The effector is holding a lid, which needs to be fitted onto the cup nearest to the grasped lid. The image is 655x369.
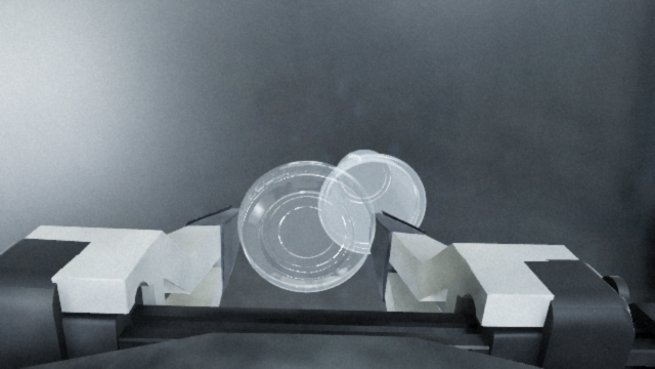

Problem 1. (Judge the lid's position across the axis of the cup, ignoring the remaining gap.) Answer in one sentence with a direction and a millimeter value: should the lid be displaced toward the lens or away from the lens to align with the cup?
It should be displaced 8 mm away from the lens.
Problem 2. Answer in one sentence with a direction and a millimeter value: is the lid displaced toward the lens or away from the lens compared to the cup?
It is displaced 8 mm toward the lens.
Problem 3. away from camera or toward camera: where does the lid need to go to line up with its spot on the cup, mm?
away from camera, 8 mm
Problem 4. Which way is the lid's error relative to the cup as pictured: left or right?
Left
